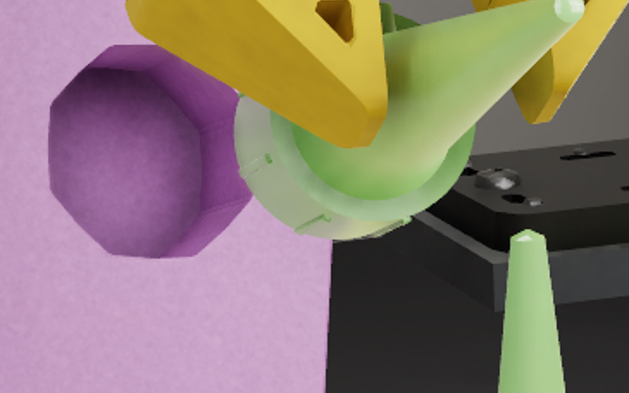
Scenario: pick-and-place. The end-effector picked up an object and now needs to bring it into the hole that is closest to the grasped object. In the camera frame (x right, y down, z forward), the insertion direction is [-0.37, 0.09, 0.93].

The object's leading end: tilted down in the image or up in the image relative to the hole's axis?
Down
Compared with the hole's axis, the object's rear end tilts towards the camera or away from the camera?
Towards
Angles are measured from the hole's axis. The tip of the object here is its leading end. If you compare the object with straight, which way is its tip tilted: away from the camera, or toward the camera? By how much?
Away from the camera, 2.6 degrees
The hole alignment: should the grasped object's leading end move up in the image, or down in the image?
Up
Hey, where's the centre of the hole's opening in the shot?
(152, 151)
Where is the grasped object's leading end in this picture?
(334, 137)
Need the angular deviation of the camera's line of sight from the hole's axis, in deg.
17.7
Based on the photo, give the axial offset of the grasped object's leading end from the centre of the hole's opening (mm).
88.6
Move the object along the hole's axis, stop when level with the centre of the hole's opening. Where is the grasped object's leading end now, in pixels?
(156, 197)
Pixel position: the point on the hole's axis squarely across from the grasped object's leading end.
(328, 84)
